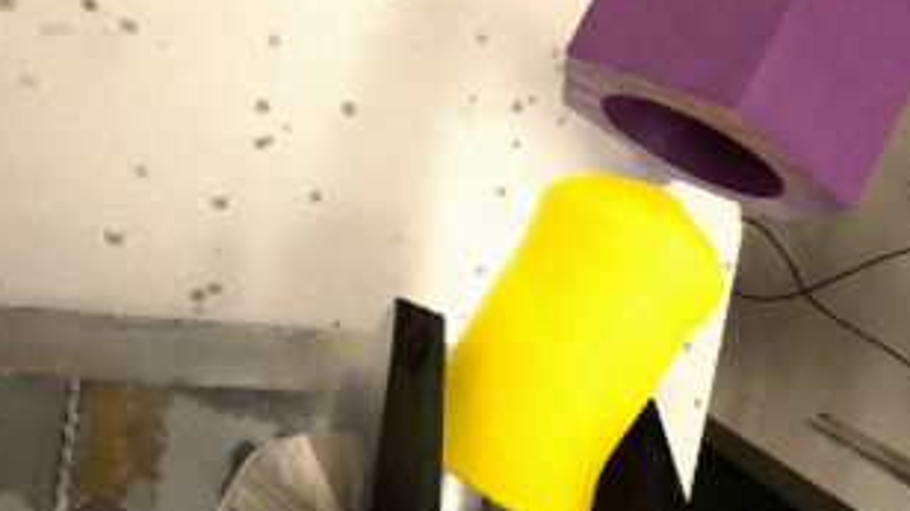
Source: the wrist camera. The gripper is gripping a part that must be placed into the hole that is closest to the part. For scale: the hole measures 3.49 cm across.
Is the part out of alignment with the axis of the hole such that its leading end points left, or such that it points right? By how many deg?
right, 5°
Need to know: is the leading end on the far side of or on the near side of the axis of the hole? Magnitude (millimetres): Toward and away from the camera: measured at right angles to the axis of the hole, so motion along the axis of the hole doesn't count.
near side, 8.2 mm
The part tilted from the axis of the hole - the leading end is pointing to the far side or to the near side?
far side
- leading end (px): [662, 195]
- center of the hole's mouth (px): [690, 149]
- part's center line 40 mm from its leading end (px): [523, 413]
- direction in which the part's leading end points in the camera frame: [0.53, -0.82, 0.19]
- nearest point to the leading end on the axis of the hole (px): [661, 204]
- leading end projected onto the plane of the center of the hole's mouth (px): [693, 136]
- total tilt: 9°
